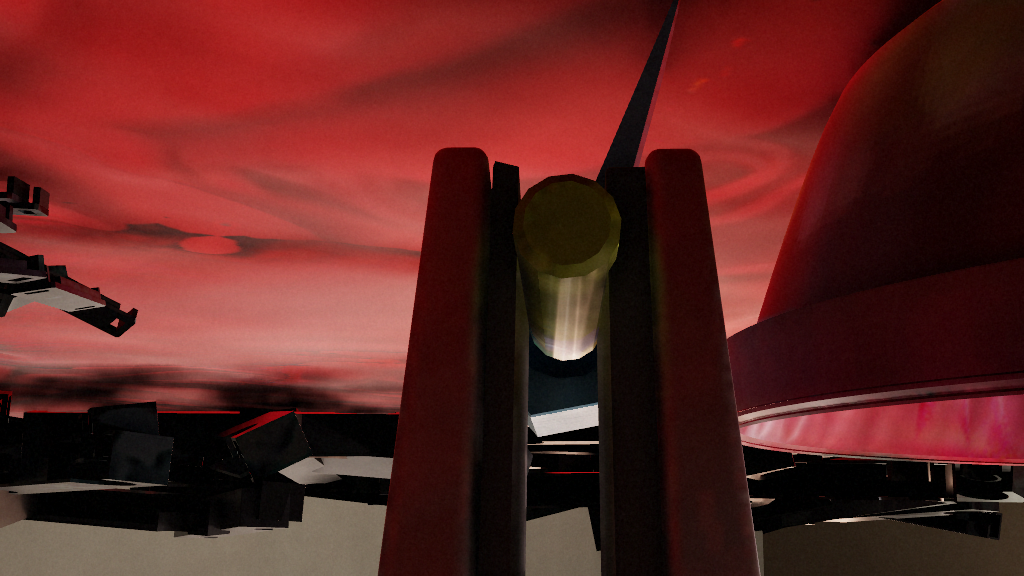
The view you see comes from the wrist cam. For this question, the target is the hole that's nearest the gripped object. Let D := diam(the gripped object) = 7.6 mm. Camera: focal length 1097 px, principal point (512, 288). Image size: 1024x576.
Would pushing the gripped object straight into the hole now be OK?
Yes. It's lined up and straight, so push it straight in.
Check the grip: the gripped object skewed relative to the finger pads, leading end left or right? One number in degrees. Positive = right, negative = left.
0
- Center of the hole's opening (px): (564, 318)
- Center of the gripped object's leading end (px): (566, 324)
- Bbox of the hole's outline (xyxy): [506, 259, 623, 378]
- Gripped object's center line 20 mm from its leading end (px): (566, 279)
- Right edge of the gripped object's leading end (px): (603, 324)
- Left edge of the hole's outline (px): (504, 319)
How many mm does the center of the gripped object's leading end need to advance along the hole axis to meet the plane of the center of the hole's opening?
Can't tell exactly when looking along the axis: about 4 to 17 mm. A look from the side would help.
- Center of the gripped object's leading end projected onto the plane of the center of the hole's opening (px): (566, 335)
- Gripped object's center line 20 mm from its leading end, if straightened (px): (566, 285)
